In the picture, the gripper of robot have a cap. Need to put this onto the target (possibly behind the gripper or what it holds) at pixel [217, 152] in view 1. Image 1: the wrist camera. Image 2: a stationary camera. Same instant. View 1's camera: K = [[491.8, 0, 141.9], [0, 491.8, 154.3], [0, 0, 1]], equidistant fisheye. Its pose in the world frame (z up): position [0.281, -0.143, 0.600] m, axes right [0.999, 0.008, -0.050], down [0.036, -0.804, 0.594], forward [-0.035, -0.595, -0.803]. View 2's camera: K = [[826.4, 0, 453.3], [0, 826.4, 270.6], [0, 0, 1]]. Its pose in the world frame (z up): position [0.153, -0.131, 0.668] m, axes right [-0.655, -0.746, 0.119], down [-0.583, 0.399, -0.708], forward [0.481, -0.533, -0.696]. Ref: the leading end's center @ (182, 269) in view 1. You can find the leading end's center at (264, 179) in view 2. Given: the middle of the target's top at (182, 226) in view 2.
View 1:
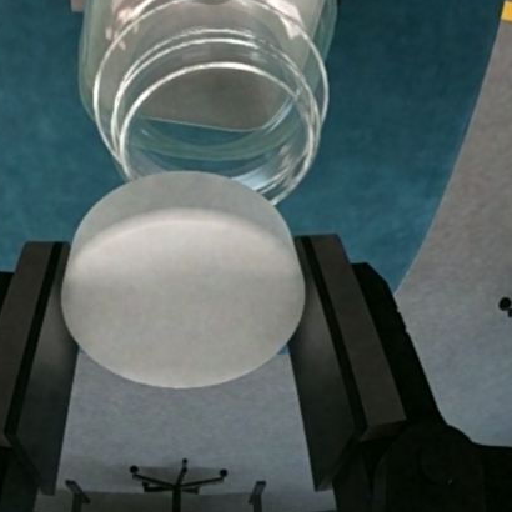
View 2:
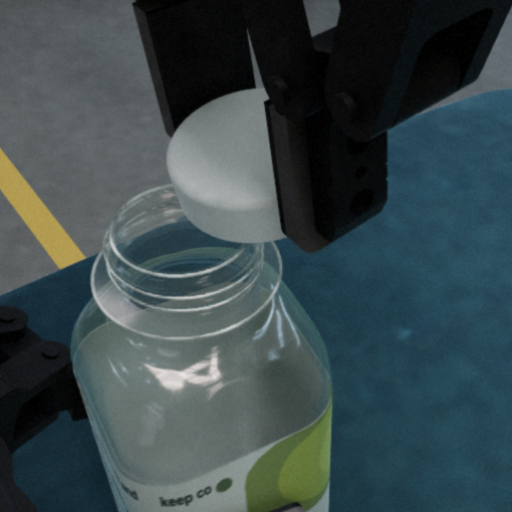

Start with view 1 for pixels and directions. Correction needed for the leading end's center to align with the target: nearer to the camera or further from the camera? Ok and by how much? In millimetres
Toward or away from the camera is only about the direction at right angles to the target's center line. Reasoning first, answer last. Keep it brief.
View 1: leading end at (182, 269), target at (217, 152)
View 2: leading end at (264, 179), target at (182, 226)
Let g be the gap along the axis, d the offset away from view 1's camera, and s the offset to the right in view 1
s ≈ -7.0 mm
In view 1 it looks 19.4 mm out along the axis: 0.59 g + 0.8 d + 0.06 s = 19.4
In view 2 it looks 19.3 mm across the axis (right is positive): 0.86 d - 0.5 s = 19.3
Solving: g = 8.7 mm, d = 18.4 mm
So: nearer, 18.4 mm
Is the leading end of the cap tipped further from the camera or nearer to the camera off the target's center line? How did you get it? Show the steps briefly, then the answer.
If it were straight, the cap would be seen about 50° from end-on
It's seen about 39° from end-on
Its back end leans 50 - 39 = 11° nearer to the camera, so its leading end points further from the camera
So: further
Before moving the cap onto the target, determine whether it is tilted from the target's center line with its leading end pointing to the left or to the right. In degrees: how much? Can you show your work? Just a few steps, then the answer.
Leading end at (182, 269)
10 mm back along its center line: (183, 309)
If it were straight, that would be at (182, 317)
The difference has a component of 1.2 px to the right
At about 6.33 px/mm, that's 1.2 / 6.33 = 0.2 mm
Its back end leans asin(0.2 / 10) = 1° that way, so its leading end points to the left
So: left, 1°
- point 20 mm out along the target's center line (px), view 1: (228, 243)
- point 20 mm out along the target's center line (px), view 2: (172, 156)
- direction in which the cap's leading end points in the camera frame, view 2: [0.02, 0.62, 0.79]
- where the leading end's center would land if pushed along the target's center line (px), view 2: (265, 208)
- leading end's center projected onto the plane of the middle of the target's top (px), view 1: (182, 234)
